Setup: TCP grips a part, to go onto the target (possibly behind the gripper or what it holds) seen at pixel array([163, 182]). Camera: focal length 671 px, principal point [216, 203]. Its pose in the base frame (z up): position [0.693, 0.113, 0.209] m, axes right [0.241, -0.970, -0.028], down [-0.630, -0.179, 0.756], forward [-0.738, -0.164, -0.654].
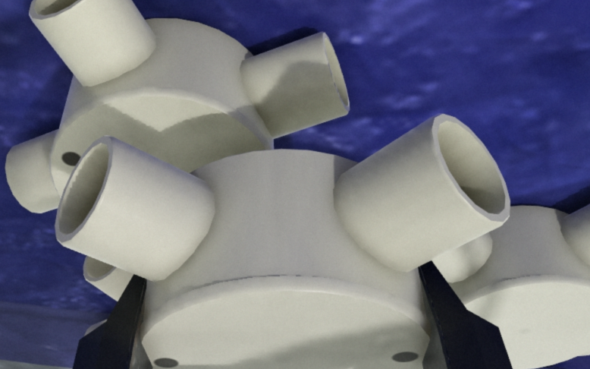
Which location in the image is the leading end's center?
[278, 227]
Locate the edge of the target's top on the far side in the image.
[167, 251]
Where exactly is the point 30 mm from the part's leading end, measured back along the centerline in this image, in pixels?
[282, 335]
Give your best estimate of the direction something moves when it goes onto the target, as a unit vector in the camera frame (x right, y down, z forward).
[0.03, -0.76, 0.65]
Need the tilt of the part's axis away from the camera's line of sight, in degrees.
56°
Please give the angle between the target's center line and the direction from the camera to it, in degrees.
48°
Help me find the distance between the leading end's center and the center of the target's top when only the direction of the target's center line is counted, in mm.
23.6 mm
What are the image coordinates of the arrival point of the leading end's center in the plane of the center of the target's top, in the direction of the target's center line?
[275, 161]
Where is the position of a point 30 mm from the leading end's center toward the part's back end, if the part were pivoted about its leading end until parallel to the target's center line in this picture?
[283, 330]
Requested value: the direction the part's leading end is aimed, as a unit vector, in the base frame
[0.08, 0.02, -1.00]
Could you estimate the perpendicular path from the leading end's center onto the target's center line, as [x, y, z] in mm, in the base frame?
[-17.0, 28.9, 0.0]
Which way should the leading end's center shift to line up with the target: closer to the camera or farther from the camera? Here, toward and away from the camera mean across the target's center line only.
farther
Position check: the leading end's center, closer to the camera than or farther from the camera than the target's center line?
closer
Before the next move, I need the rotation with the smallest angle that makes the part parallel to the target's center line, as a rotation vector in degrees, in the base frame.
[-1, 5, 0]
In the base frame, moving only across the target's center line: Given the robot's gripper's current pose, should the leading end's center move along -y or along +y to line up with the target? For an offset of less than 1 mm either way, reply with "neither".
+y
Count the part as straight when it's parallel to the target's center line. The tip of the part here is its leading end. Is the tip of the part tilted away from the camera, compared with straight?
No
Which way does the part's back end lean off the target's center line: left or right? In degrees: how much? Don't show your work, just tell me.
0°
